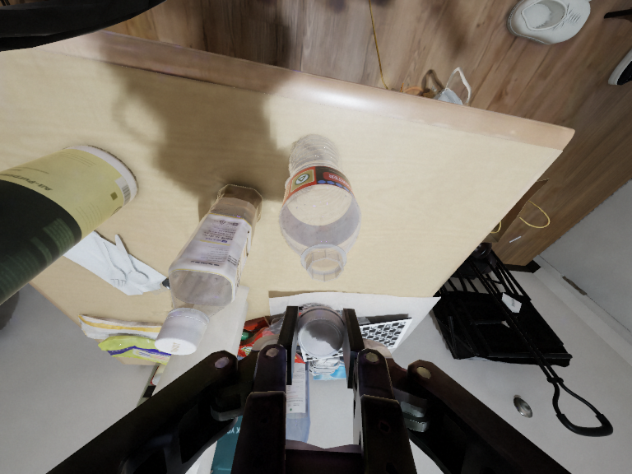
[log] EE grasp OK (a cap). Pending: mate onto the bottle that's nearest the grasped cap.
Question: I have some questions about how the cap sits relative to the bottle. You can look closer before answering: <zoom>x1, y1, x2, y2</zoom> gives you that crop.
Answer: <zoom>240, 260, 380, 400</zoom>
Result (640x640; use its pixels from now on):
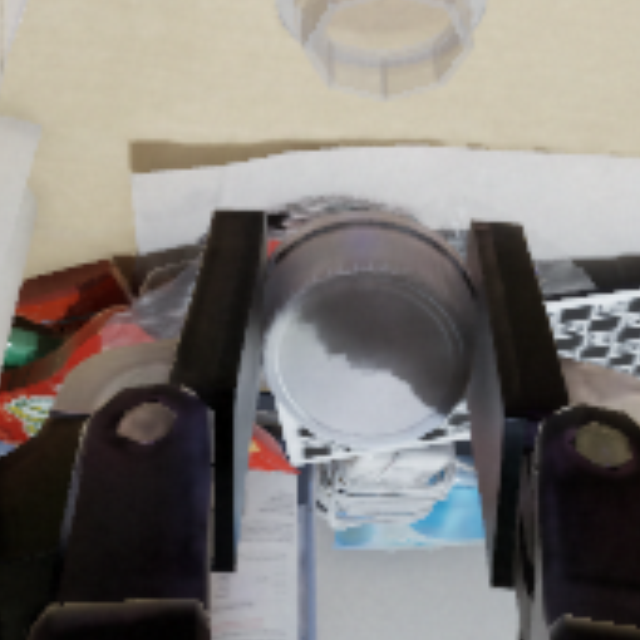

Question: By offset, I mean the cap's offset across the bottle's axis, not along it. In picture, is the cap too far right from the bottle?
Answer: No

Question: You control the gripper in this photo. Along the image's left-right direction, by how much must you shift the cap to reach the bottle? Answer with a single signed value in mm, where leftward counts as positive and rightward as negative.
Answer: -5.5 mm
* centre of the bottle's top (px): (388, 48)
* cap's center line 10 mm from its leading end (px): (364, 354)
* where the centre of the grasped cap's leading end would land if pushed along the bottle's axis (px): (356, 134)
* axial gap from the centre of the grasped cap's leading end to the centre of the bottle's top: 27.0 mm

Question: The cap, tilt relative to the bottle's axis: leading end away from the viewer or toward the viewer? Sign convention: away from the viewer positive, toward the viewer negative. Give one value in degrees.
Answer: 32

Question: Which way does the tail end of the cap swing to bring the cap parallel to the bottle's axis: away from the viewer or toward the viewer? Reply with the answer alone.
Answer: away

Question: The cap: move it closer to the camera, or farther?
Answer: Closer

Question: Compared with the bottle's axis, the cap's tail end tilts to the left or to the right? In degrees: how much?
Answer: left, 1°
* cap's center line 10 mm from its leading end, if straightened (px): (368, 385)
